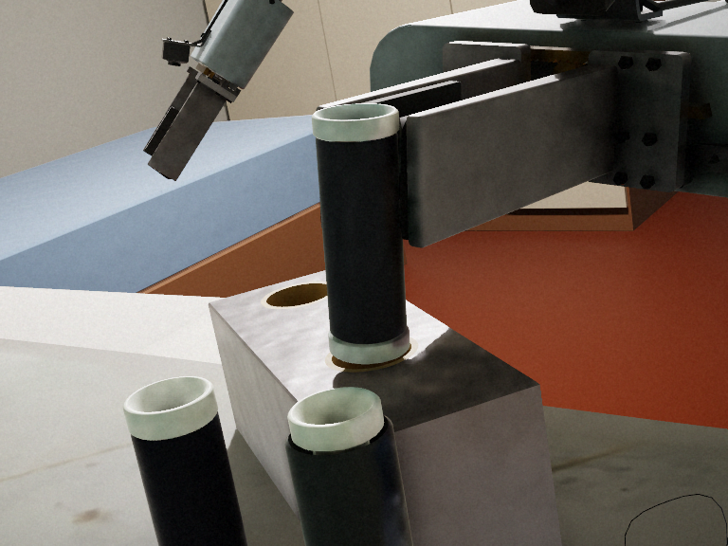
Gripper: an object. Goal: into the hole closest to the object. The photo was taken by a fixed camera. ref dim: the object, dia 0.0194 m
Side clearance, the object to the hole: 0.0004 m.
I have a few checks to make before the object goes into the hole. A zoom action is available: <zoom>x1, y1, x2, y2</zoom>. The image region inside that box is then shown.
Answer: <zoom>120, 50, 530, 460</zoom>
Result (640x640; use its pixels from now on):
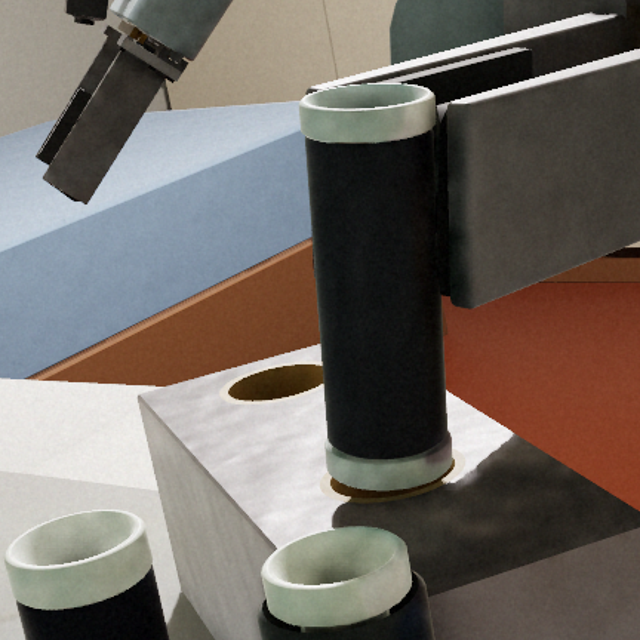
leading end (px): (389, 465)
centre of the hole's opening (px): (392, 472)
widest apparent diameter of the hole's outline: 127 px
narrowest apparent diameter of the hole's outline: 46 px
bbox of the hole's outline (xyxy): [330, 447, 455, 498]
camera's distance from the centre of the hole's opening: 26.8 cm
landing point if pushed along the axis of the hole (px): (394, 491)
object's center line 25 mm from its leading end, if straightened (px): (360, 310)
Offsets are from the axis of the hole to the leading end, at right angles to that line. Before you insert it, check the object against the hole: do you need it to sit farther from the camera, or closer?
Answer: Farther
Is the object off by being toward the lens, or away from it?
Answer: Toward the lens, 8 mm.
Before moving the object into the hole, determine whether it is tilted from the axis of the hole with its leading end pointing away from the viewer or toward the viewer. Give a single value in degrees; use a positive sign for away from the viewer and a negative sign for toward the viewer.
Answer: 3
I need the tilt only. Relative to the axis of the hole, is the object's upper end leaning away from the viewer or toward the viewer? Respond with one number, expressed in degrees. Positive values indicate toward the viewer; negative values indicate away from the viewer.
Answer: 3
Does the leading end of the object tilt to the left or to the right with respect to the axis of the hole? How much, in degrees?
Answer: 6° left
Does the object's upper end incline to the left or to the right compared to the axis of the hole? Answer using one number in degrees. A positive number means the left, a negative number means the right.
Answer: -6
